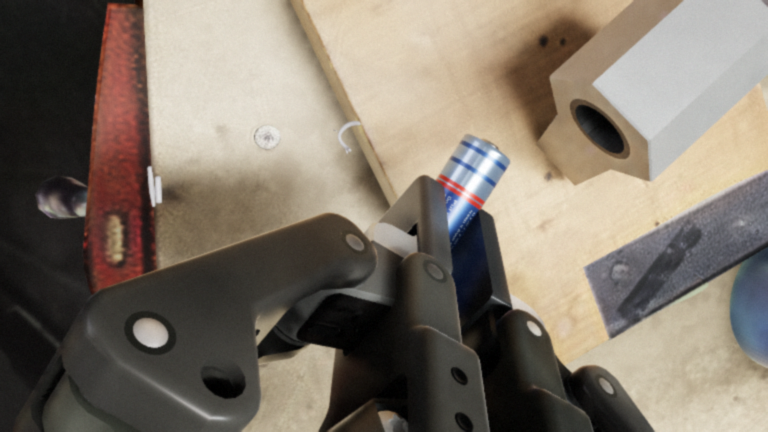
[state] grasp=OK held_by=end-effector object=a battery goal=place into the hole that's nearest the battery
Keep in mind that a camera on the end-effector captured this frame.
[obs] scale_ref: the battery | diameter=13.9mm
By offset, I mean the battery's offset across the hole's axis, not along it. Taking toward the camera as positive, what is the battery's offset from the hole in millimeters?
4.7 mm
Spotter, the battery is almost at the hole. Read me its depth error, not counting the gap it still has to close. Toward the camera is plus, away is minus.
+4.7 mm
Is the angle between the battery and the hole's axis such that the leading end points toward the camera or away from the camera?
Toward
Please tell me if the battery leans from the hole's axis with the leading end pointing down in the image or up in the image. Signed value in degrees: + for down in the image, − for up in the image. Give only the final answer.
-15
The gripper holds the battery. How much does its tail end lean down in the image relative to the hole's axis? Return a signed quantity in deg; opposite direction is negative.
15
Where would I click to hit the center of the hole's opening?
(599, 129)
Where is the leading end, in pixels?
(490, 143)
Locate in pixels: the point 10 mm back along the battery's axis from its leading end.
(469, 176)
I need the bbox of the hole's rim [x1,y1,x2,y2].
[575, 104, 623, 153]
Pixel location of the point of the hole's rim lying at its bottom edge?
(621, 152)
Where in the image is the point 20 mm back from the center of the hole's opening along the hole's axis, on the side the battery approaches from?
(543, 179)
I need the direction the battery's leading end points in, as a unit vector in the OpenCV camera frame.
[0.53, -0.84, -0.05]
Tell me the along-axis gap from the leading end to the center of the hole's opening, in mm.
24.9
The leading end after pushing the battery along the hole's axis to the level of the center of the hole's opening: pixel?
(561, 79)
